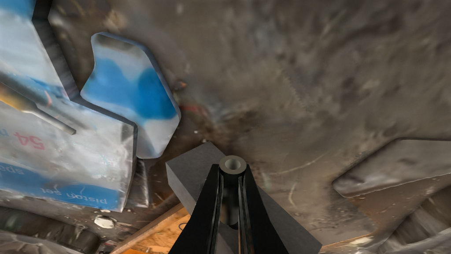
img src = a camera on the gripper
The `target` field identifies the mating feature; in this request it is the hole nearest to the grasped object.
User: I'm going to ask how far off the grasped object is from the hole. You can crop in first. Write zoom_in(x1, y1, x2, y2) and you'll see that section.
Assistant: zoom_in(160, 114, 300, 254)
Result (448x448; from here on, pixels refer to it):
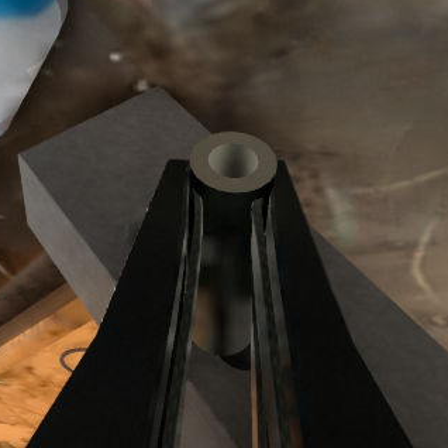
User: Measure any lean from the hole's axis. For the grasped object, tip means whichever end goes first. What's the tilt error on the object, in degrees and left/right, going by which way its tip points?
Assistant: 7° right
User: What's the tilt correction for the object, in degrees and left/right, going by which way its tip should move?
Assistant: 7° left
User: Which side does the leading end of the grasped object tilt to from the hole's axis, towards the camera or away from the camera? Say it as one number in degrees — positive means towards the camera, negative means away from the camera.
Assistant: +6
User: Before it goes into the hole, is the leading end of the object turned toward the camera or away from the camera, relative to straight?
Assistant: toward
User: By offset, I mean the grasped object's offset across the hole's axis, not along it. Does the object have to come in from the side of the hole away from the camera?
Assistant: No
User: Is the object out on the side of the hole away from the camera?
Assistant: No
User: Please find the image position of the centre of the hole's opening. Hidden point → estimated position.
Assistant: (243, 334)
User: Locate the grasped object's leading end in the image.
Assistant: (221, 320)
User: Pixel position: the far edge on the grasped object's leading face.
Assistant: (231, 290)
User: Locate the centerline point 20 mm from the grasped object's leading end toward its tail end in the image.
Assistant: (226, 252)
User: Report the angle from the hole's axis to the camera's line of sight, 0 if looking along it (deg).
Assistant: 26
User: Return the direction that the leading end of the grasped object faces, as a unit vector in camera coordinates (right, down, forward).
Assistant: [-0.03, 0.86, 0.51]
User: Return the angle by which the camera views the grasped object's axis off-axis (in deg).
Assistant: 33
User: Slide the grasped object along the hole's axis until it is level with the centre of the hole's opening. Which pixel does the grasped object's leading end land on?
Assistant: (212, 352)
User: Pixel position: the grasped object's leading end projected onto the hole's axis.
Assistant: (254, 302)
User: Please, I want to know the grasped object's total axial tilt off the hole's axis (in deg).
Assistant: 9
